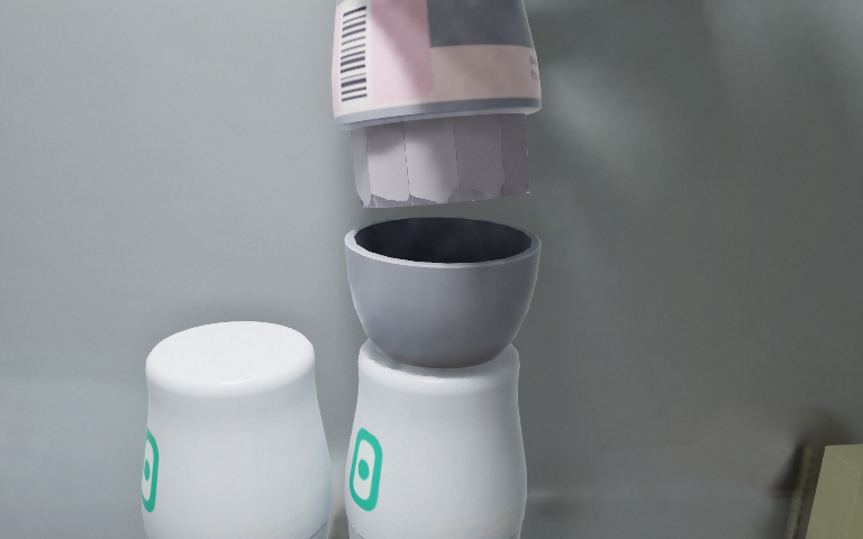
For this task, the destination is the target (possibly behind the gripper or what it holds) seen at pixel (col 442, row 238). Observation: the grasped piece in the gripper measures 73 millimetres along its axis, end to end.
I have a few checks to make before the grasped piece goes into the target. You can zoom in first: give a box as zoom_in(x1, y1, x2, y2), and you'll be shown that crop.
zoom_in(300, 0, 670, 370)
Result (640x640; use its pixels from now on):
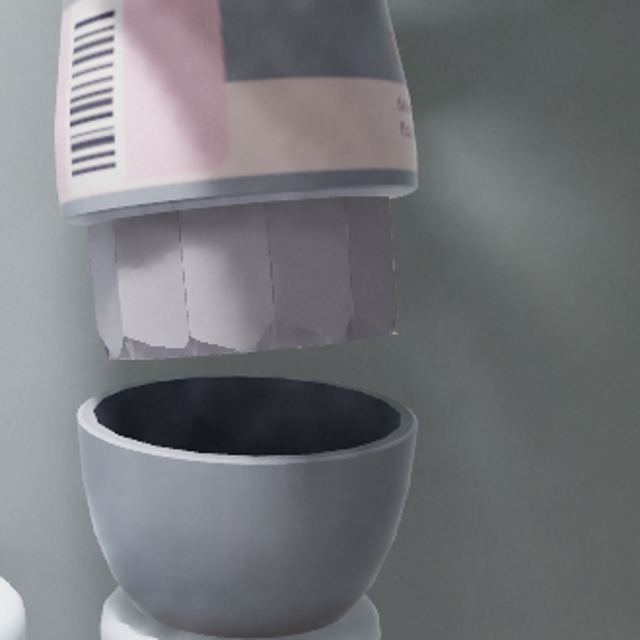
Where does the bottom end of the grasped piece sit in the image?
(250, 345)
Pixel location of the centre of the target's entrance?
(247, 412)
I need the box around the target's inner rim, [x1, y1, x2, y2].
[94, 377, 398, 455]
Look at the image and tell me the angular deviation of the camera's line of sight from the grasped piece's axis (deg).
87.7 degrees
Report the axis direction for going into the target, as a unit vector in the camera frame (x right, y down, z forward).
[-0.02, 0.96, 0.29]
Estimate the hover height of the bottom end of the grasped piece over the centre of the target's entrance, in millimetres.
10.8 mm
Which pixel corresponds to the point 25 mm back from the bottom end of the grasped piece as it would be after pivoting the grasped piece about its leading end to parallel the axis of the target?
(255, 181)
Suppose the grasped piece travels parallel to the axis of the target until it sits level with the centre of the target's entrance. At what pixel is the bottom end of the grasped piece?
(249, 412)
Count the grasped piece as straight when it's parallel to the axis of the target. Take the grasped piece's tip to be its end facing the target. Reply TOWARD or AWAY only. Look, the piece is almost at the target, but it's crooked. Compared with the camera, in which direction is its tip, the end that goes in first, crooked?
TOWARD
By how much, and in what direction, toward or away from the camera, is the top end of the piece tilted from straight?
9.6° away from the camera
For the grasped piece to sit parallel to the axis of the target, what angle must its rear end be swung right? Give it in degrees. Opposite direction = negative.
6.5
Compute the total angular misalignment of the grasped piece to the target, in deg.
11.5 degrees
